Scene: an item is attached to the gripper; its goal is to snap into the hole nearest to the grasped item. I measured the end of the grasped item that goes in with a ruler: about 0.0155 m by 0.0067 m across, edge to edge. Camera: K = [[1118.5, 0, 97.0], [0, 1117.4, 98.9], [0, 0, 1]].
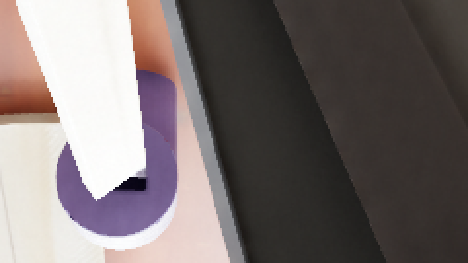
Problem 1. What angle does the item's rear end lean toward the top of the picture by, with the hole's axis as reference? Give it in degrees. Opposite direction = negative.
-1

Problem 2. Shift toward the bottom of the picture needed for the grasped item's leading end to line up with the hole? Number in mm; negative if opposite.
-4.8

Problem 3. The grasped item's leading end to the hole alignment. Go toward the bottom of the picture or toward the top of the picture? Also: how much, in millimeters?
Up, 4.8 mm

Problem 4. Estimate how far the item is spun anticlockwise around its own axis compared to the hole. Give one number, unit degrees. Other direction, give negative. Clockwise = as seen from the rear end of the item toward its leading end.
37

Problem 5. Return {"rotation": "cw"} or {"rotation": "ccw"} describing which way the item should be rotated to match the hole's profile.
{"rotation": "cw"}

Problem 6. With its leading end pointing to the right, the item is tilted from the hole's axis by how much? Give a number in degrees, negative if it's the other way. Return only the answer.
0

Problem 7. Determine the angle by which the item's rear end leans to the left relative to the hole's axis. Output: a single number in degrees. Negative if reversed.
0
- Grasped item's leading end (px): (114, 172)
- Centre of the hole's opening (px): (116, 175)
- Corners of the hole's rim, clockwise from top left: (86, 161), (147, 162), (146, 191), (85, 189)
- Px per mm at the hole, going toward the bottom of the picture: 3.6
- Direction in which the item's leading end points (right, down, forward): [0.06, 0.25, 0.97]

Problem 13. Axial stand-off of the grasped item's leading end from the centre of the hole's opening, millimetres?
Hard to tell when looking along the axis: roughly 0 to 32 mm. A side view would help.
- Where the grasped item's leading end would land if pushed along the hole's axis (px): (119, 193)
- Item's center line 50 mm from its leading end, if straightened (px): (102, 124)
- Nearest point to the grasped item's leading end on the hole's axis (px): (111, 154)
